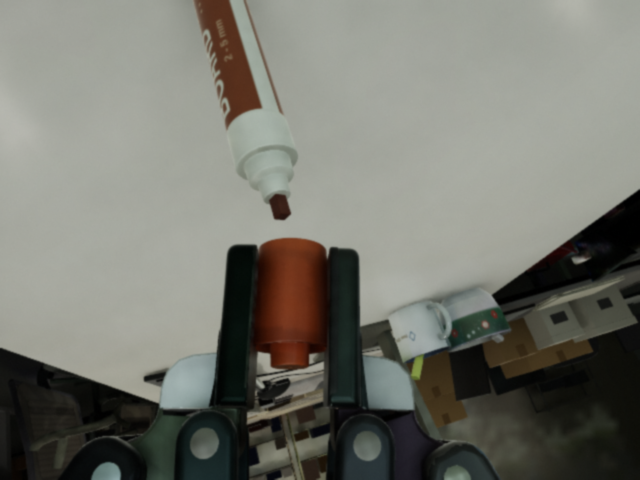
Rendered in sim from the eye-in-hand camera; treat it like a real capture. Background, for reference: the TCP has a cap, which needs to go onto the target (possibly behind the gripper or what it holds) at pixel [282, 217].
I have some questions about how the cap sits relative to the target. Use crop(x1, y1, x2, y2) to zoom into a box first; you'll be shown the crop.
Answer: crop(190, 150, 410, 370)
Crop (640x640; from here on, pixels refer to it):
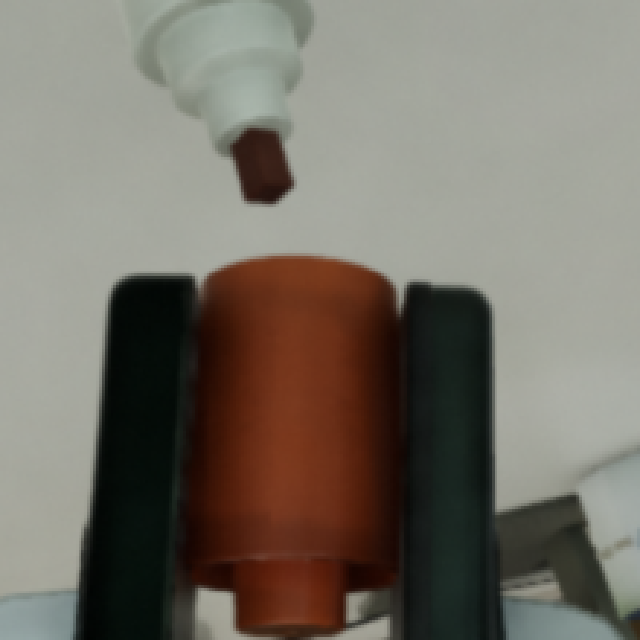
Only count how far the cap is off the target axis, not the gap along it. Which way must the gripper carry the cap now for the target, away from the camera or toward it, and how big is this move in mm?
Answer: Toward the camera, 3.7 mm.
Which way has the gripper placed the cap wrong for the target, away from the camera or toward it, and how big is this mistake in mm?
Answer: Away from the camera, 3.7 mm.
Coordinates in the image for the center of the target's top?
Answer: (270, 195)
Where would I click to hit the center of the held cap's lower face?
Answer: (298, 292)
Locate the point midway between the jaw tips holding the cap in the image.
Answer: (300, 312)
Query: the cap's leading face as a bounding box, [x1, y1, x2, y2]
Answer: [197, 253, 397, 326]
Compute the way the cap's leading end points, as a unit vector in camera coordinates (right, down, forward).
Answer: [0.00, -0.92, 0.39]
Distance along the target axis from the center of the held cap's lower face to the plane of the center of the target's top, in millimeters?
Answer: 8.5 mm
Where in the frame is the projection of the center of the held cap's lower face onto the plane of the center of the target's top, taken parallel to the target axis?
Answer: (274, 211)
